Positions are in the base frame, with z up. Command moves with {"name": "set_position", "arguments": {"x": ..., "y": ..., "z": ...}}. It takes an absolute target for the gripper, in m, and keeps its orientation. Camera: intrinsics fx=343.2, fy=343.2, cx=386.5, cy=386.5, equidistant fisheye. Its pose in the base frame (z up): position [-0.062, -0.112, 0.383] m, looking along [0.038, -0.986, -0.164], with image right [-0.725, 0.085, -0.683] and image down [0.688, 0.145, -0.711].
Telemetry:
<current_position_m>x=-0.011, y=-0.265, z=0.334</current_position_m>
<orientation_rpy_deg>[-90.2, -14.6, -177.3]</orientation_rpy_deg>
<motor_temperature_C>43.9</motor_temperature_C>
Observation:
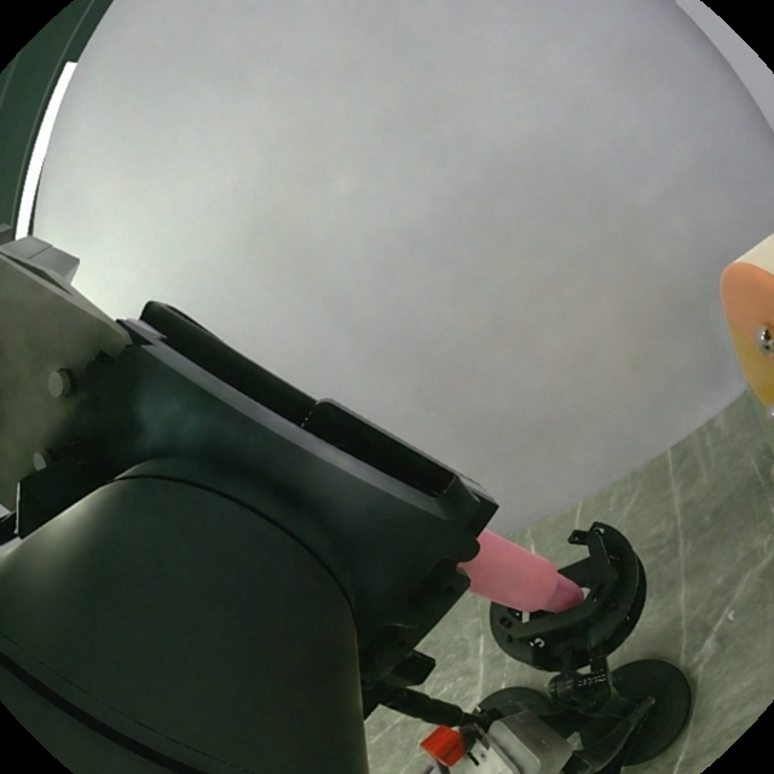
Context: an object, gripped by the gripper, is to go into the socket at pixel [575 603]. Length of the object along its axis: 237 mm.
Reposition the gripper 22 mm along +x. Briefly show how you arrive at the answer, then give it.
Now at x=-0.011, y=-0.265, z=0.334
Move by x=0.022, y=0.000, z=0.000
x: -0.011 + 0.022 = 0.011
y: -0.265 + 0.000 = -0.265
z: 0.334 + 0.000 = 0.334
=> {"name": "set_position", "arguments": {"x": 0.011, "y": -0.265, "z": 0.334}}
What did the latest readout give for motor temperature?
43.9 C
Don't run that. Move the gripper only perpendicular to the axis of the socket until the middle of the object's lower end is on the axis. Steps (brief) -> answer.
Now at x=-0.011, y=-0.265, z=0.334
Move by x=0.003, y=-0.015, z=0.000
x: -0.011 + 0.003 = -0.008
y: -0.265 - 0.015 = -0.280
z: 0.334 + 0.000 = 0.334
=> {"name": "set_position", "arguments": {"x": -0.008, "y": -0.280, "z": 0.334}}
